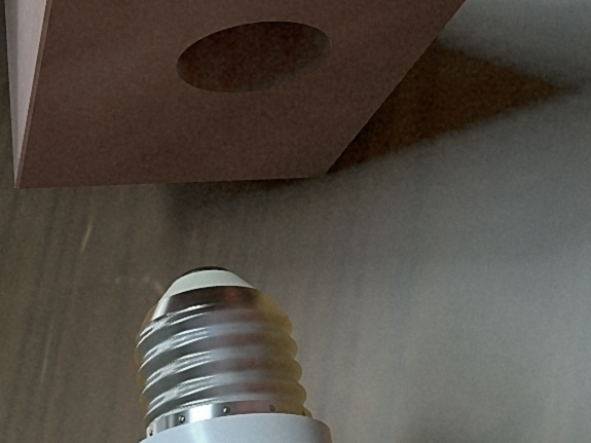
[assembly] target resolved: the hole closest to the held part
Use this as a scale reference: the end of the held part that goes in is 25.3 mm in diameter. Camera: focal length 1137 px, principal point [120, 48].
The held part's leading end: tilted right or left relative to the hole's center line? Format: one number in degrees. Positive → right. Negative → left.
-1.2
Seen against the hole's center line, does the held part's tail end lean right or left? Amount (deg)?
right, 1.2°
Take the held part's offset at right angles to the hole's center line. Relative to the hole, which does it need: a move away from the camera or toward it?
toward
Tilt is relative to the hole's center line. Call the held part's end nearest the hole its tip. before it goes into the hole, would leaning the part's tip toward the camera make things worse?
no
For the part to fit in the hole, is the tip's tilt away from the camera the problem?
Yes
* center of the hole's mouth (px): [253, 59]
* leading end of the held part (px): [203, 273]
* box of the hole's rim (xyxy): [176, 21, 331, 92]
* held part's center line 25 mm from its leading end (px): [226, 428]
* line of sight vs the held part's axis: 66.4°
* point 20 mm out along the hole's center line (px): [272, 169]
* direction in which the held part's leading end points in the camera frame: [-0.10, -0.81, 0.58]
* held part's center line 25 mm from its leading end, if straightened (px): [224, 434]
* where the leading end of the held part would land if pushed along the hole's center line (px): [179, 86]
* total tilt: 8.2°
